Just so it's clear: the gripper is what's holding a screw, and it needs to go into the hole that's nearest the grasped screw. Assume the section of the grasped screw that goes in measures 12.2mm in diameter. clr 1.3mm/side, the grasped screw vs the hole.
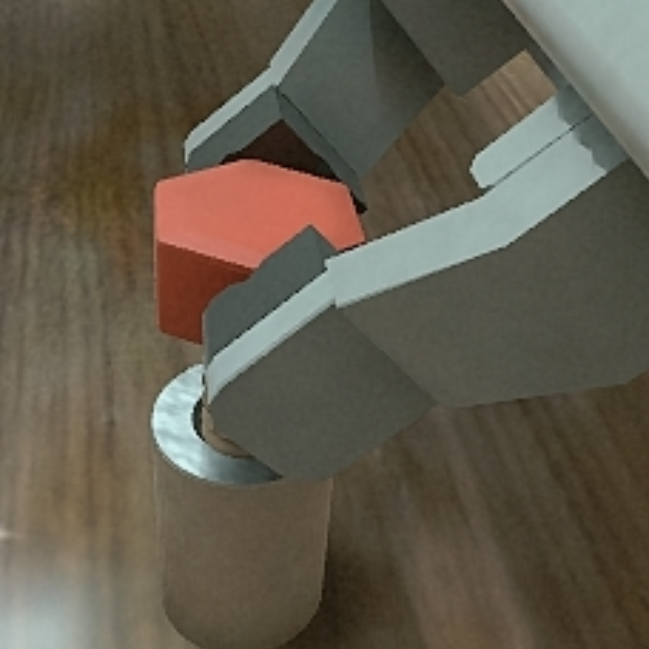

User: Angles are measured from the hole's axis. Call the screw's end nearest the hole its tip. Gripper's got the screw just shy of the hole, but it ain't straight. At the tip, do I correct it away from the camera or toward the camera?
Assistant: Away
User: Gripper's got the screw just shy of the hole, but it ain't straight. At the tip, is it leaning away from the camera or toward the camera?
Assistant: Toward
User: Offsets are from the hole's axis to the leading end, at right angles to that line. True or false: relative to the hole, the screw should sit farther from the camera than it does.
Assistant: True
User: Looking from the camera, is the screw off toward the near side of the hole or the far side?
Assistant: Near side
